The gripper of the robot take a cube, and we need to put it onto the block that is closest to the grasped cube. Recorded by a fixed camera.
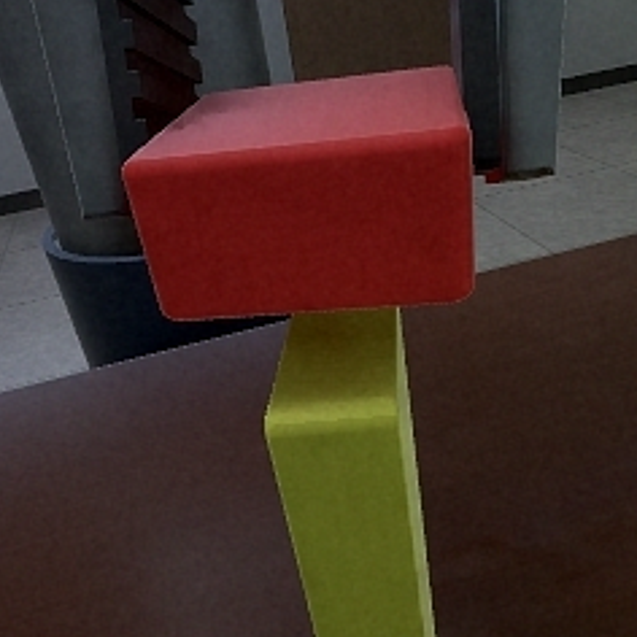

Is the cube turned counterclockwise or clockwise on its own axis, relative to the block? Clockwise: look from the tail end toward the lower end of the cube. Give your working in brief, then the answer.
Across its lower end, its midline runs from (198, 263) to (468, 242)
Matched to the block, that would run from (197, 265) to (468, 240)
So it's rolled about 2° clockwise
=> clockwise

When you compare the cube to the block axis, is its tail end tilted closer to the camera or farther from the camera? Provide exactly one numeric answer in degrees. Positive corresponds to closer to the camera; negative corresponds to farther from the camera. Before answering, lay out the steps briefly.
Lower end at (329, 253)
10 mm back along its center line: (316, 160)
If it were straight, that would be at (315, 160)
The difference has a component of 0.1 px closer to the camera
At about 2.65 px/mm, that's 0.1 / 2.65 = 0.0 mm
Its tail end leans asin(0.0 / 10) = 0° that way
=> 0

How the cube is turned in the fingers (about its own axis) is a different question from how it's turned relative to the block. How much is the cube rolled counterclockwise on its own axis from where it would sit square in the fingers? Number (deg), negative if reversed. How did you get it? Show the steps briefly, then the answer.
Across its lower end, its midline runs from (198, 263) to (468, 242)
Square in the fingers, that would run from (197, 264) to (468, 241)
So it's rolled about 1° clockwise
=> -1

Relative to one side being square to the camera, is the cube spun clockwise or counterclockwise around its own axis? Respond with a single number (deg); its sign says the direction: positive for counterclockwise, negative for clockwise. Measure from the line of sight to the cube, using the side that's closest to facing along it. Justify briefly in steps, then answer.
Across its lower end, its midline runs from (198, 263) to (468, 242)
Square to the camera, that would run from (194, 272) to (465, 233)
So it's rolled about 9° clockwise
=> -9

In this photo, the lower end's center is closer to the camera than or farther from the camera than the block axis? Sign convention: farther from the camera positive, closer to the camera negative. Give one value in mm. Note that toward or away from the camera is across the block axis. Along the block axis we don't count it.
3.3

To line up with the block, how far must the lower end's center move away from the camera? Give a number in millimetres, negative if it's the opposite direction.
-3.3

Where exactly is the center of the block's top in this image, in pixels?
(338, 342)

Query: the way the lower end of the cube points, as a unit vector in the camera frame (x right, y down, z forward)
[0.13, 0.83, 0.54]

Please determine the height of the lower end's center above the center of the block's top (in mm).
9.3 mm

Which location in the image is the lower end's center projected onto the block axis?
(326, 265)

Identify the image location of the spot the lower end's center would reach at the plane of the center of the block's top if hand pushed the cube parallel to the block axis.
(340, 328)
